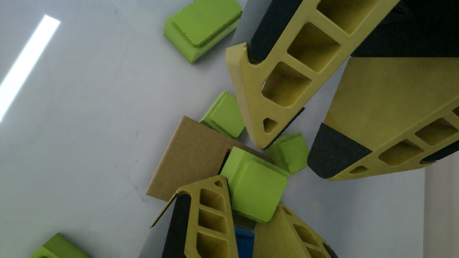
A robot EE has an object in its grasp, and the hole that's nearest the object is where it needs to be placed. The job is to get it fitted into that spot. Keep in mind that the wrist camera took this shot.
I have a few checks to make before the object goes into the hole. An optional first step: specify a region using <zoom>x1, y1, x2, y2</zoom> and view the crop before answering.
<zoom>170, 120, 290, 240</zoom>
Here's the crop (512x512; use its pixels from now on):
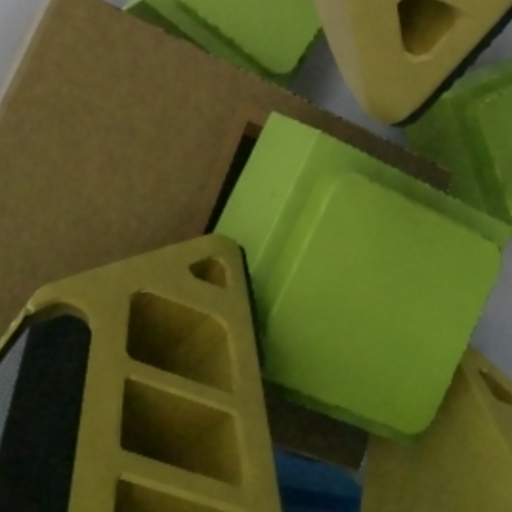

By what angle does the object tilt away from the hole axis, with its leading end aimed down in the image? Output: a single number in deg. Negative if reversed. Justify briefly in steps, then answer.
Leading end at (315, 250)
20 mm back along its center line: (371, 296)
If it were straight, that would be at (384, 269)
The difference has a component of 30.5 px down in the image
At about 8.12 px/mm, that's 30.5 / 8.12 = 3.8 mm
Its rear end leans asin(3.8 / 20) = 11° that way, so its leading end points up in the image
Final answer: -11

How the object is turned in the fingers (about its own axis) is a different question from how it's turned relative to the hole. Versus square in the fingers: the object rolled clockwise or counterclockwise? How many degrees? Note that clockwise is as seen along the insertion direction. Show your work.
Across its leading end, its midline runs from (268, 349) to (360, 154)
Square in the fingers, that would run from (270, 350) to (358, 153)
So it's rolled about 1° clockwise
Final answer: 1° clockwise

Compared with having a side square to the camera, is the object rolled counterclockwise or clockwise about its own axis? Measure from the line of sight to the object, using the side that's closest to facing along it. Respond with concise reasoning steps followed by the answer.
Across its leading end, its midline runs from (268, 349) to (360, 154)
Square to the camera, that would run from (248, 337) to (379, 167)
So it's rolled about 13° counterclockwise
Final answer: Counterclockwise

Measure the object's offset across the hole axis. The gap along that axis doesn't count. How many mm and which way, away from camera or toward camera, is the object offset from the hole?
1.6 mm toward the camera.

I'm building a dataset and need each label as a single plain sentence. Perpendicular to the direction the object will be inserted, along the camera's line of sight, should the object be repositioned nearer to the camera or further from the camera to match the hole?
It should be repositioned further from the camera.

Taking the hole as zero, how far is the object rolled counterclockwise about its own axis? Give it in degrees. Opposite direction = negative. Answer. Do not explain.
-1

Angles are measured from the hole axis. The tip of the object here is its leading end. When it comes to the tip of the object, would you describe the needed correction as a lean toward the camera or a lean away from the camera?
Toward

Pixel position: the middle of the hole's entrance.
(297, 253)

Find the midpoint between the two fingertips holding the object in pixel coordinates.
(312, 292)

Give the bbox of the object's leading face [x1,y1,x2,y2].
[174, 110, 443, 385]

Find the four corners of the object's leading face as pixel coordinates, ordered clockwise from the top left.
(271, 110), (443, 196), (356, 385), (174, 311)

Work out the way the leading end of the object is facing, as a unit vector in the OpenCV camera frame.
[-0.28, -0.04, 0.96]

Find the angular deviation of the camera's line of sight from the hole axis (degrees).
26

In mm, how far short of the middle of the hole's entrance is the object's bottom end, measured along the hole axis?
8.8 mm

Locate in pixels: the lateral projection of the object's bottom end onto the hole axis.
(322, 260)

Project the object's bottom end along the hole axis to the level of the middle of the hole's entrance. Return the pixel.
(290, 244)

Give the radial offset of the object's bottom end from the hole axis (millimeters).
2.0
